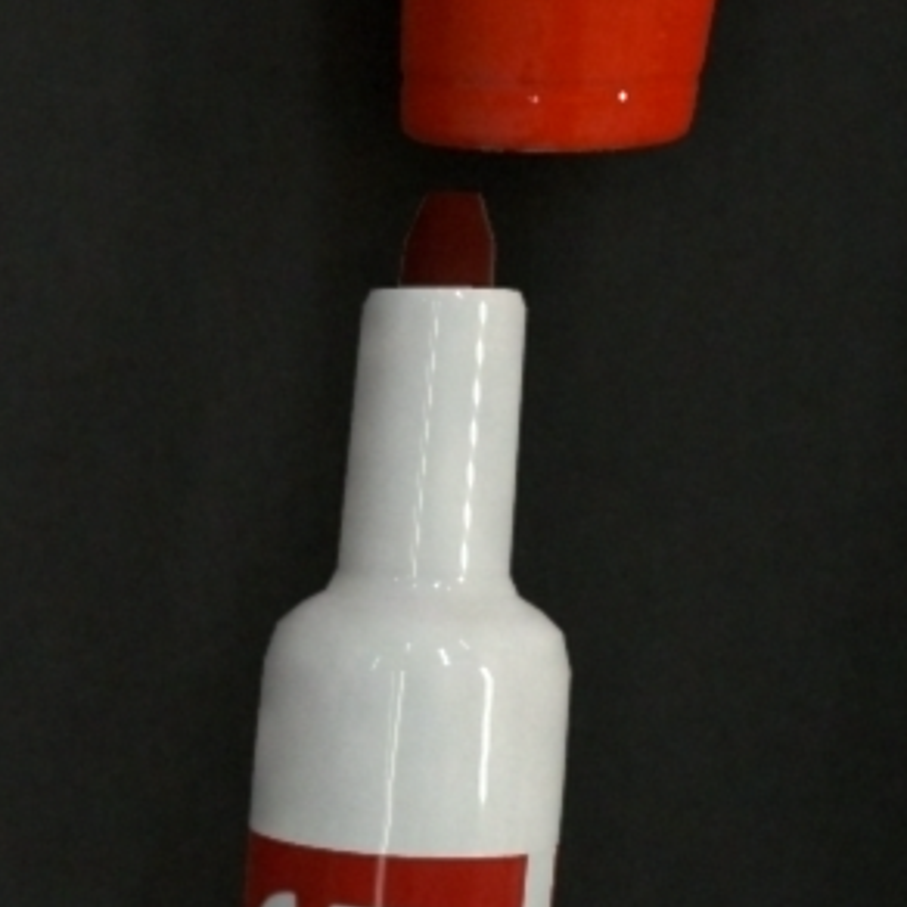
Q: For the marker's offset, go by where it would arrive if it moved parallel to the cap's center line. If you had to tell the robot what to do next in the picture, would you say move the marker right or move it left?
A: I'd say move it right.

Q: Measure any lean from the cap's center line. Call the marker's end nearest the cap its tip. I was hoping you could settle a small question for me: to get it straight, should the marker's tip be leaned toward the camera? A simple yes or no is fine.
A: Yes

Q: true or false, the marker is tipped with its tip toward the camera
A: false

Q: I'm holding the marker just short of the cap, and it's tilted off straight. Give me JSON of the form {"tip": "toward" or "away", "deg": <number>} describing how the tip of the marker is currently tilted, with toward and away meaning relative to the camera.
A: {"tip": "away", "deg": 13}

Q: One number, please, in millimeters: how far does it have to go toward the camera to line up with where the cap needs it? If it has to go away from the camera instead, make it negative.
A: -6.0 mm
